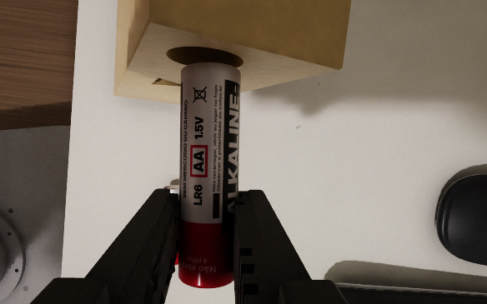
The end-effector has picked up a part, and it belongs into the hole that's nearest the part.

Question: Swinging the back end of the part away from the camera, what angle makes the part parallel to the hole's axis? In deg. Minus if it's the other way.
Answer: +5

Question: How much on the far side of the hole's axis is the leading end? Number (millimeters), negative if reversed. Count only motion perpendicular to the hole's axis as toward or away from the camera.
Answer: 0

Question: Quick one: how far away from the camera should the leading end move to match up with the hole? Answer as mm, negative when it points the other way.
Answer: 0

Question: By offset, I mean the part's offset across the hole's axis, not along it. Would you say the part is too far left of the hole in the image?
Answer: No

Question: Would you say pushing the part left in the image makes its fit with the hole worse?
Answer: No

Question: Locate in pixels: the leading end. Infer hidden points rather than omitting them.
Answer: (211, 70)

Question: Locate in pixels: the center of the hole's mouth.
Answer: (205, 59)

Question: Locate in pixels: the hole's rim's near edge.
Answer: (205, 47)

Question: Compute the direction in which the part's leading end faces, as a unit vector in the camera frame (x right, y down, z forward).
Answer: [0.02, -1.00, -0.03]

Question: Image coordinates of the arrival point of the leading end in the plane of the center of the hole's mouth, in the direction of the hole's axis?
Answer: (211, 59)

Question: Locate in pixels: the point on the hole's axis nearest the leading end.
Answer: (204, 70)

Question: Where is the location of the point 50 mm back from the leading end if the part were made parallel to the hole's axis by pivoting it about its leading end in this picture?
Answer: (194, 272)
